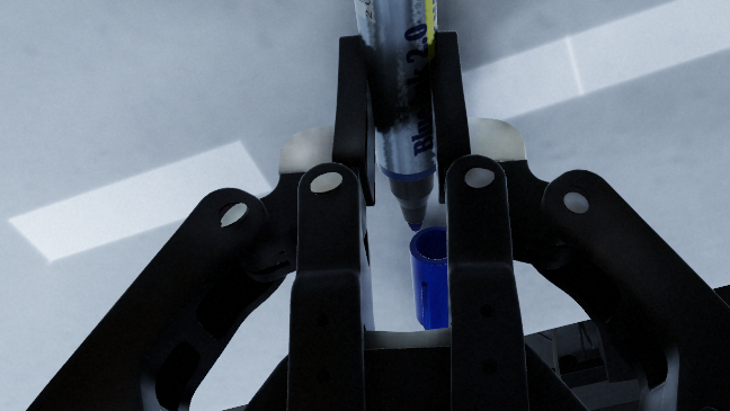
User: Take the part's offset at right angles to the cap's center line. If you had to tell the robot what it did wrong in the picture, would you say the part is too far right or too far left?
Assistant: I'd say it's too far left.
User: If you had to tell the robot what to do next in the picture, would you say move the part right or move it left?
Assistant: I'd say move it right.
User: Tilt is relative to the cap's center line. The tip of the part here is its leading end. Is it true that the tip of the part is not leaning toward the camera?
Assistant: Yes
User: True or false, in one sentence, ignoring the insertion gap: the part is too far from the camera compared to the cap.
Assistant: False, it is not too far from the camera.
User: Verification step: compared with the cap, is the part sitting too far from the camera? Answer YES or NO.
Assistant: NO
